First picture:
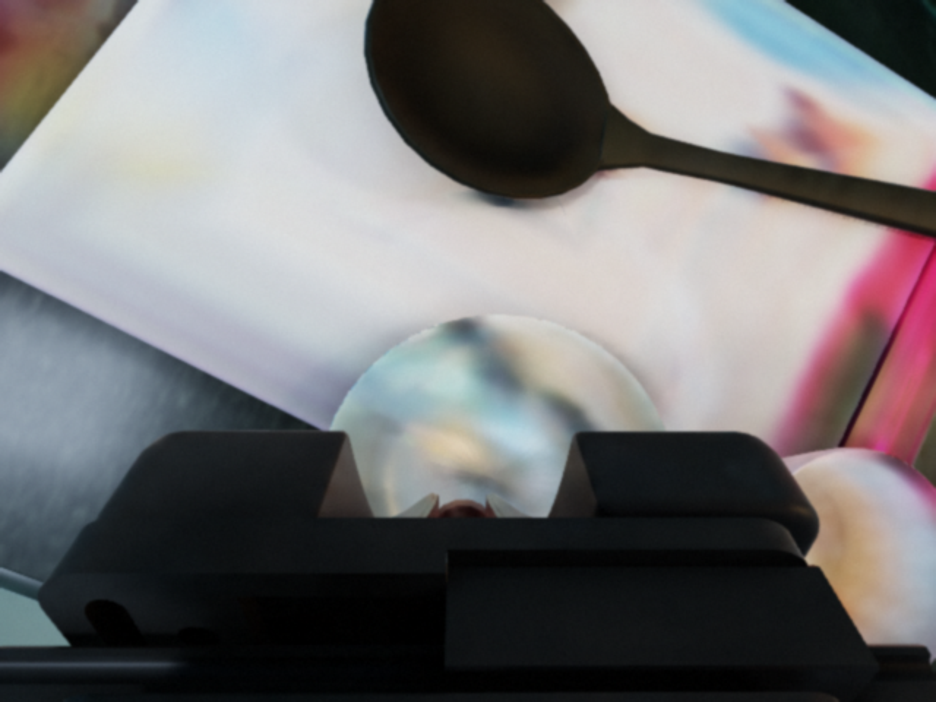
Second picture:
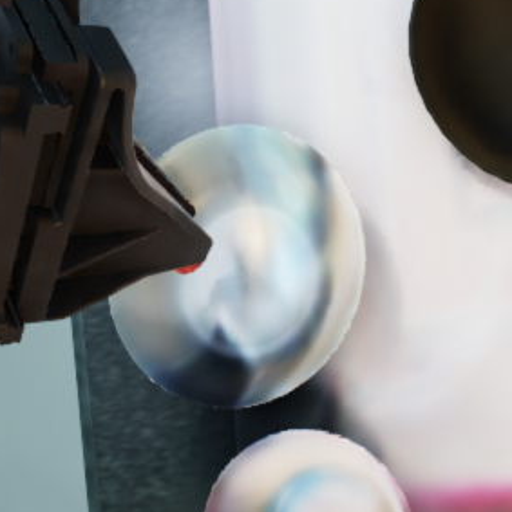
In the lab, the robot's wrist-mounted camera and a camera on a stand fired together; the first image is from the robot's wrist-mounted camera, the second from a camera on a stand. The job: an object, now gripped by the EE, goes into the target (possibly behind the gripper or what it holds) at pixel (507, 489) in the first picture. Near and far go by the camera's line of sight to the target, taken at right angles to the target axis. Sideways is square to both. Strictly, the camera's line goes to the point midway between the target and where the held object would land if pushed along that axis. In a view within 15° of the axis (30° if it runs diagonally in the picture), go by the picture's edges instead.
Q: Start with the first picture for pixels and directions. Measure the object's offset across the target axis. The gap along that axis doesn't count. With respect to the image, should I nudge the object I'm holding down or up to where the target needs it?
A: up

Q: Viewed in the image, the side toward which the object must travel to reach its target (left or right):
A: Right

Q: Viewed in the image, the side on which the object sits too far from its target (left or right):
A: Left
